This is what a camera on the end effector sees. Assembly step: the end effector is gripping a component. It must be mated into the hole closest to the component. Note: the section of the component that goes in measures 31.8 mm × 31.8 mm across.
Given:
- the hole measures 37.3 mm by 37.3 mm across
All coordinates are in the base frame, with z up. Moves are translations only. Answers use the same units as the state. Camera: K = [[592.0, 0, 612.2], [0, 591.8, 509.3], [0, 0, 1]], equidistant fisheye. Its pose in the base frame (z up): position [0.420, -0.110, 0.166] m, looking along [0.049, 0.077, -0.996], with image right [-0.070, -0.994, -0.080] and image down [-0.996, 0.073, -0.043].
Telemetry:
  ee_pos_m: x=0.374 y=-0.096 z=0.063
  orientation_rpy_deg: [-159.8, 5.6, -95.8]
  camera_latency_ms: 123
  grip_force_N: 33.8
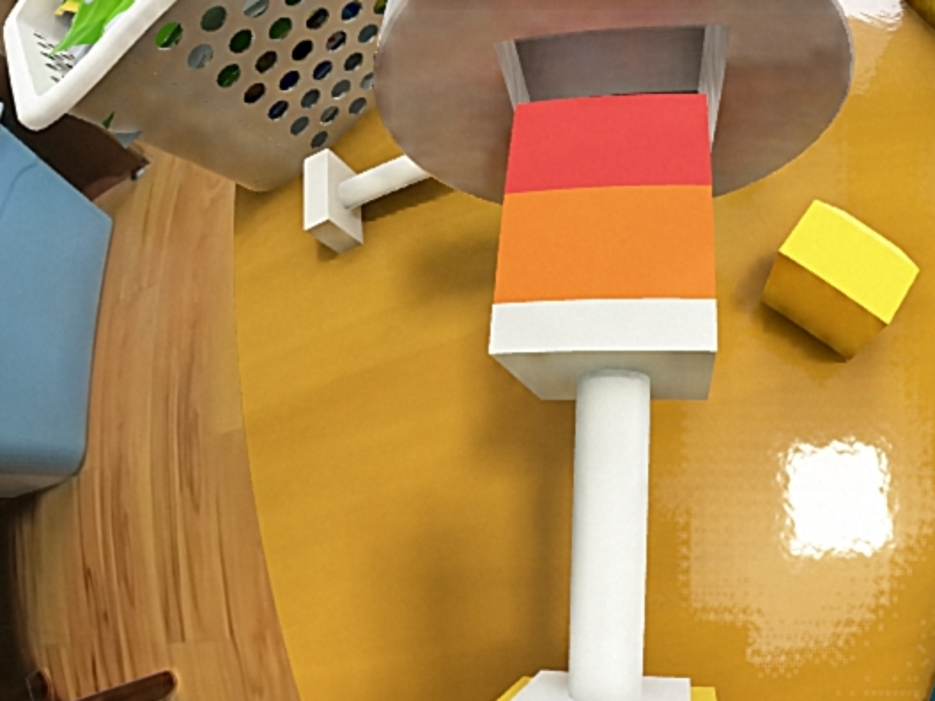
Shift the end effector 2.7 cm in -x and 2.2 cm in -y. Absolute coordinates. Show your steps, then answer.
Now at x=0.374 y=-0.096 z=0.063
Move by x=-0.027 y=-0.022 z=0.000
x: 0.374 - 0.027 = 0.347
y: -0.096 - 0.022 = -0.118
z: 0.063 + 0.000 = 0.063
Answer: x=0.347 y=-0.118 z=0.063
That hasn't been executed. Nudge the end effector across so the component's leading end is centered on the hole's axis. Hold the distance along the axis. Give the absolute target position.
x=0.374 y=-0.096 z=0.071
